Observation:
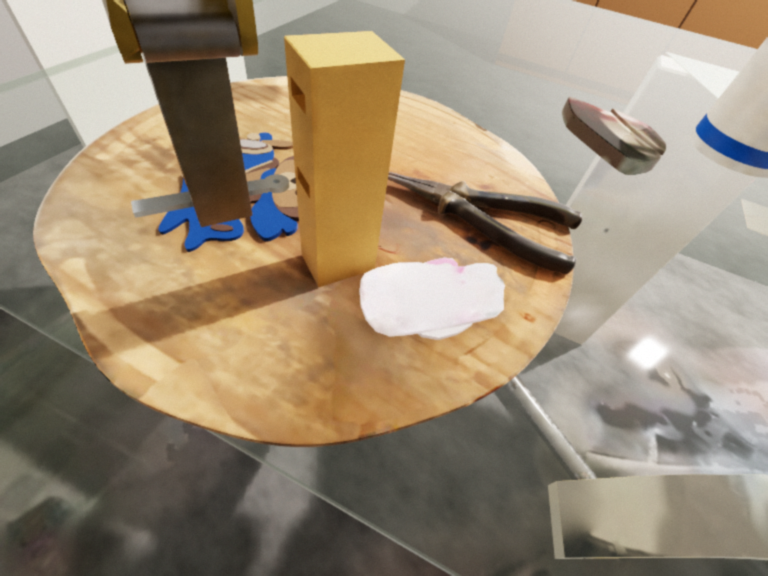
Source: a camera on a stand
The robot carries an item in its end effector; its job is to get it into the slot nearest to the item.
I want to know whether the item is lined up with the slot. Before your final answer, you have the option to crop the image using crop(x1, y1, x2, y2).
crop(240, 120, 340, 220)
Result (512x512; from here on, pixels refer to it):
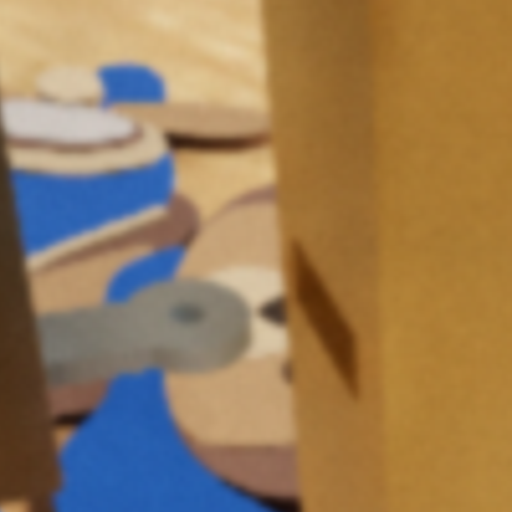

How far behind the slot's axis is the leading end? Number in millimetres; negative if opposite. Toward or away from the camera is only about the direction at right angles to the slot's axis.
-1.0

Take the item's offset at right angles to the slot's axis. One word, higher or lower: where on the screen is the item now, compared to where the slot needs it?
higher

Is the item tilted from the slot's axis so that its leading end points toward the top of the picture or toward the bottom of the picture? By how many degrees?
down, 1.1°
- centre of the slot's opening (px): (325, 318)
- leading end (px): (248, 314)
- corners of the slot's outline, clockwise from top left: (292, 232), (355, 336), (358, 405), (297, 302)
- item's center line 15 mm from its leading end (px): (88, 343)
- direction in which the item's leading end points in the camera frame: [0.88, -0.28, 0.39]
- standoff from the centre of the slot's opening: 7.3 mm
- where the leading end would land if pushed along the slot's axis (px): (323, 299)
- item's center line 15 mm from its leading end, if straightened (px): (89, 346)
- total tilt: 1.5°
